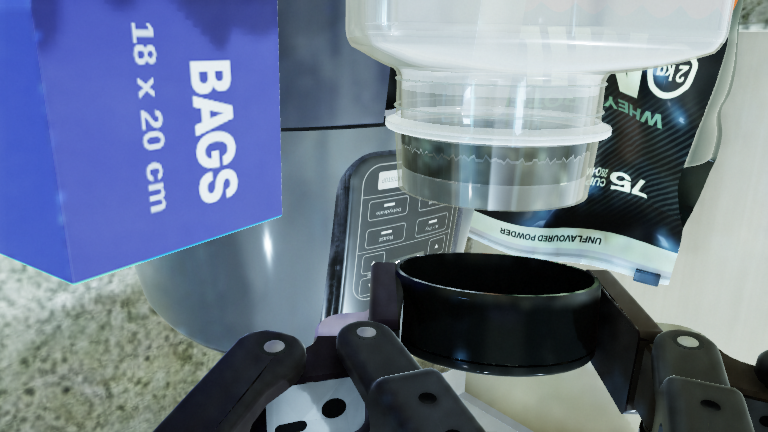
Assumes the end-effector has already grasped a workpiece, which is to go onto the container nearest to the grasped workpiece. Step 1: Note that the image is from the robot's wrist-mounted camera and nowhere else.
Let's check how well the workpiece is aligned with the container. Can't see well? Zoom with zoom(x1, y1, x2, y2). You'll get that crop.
zoom(340, 52, 720, 432)
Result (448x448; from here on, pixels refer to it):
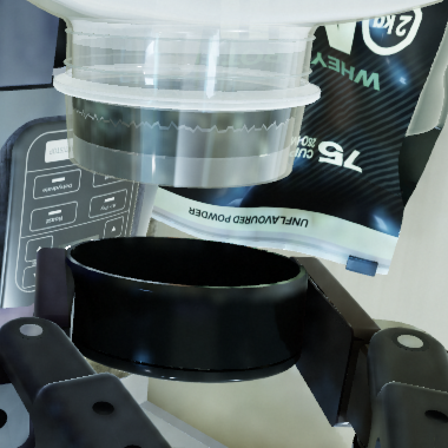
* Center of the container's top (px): x=177, y=158
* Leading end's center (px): x=181, y=257
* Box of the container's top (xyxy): [68, 137, 292, 188]
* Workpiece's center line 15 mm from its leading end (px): x=178, y=321
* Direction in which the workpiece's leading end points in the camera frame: [0.04, -0.99, -0.12]
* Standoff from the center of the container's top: 23.1 mm
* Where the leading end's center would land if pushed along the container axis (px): x=189, y=159
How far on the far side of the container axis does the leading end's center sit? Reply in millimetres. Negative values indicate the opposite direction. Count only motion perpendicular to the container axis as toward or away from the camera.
-0.5
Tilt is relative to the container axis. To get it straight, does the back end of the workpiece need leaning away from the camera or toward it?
Away from the camera
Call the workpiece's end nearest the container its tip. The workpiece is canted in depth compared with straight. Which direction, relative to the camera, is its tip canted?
Away from the camera
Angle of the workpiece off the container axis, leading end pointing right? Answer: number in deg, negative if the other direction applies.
-1
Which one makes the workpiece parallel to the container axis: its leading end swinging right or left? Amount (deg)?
Right, 1°
